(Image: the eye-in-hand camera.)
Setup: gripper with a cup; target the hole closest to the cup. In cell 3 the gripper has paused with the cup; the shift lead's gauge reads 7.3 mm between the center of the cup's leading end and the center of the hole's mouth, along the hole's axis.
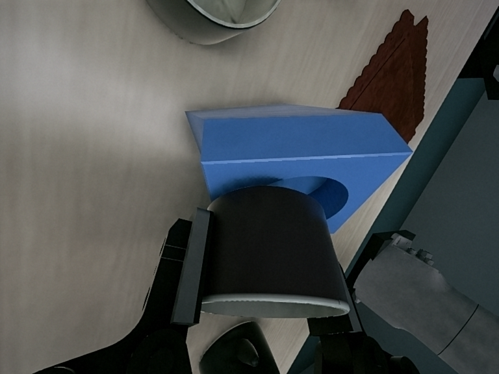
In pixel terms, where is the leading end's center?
(263, 217)
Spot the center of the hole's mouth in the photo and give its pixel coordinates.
(291, 210)
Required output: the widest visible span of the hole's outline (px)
112
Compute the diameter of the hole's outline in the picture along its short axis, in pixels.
52
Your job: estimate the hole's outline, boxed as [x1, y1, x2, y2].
[238, 176, 348, 232]
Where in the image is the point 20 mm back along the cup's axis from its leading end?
(264, 257)
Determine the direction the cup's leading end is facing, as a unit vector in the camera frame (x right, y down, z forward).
[0.03, -0.79, 0.61]
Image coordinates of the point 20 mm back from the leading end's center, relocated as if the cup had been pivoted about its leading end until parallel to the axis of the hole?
(269, 257)
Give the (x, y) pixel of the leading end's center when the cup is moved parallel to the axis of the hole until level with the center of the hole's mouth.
(262, 204)
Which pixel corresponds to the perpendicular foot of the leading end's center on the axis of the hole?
(294, 222)
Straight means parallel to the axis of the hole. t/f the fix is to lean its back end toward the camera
false
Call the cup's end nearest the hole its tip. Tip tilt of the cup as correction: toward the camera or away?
As correction, the tip should be tilted 3° toward the camera.
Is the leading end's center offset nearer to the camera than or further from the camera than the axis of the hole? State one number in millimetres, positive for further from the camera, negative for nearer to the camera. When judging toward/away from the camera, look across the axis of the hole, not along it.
-12.2
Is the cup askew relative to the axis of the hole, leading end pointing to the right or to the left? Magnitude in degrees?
6° right
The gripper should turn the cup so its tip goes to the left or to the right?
So the tip goes to the left.
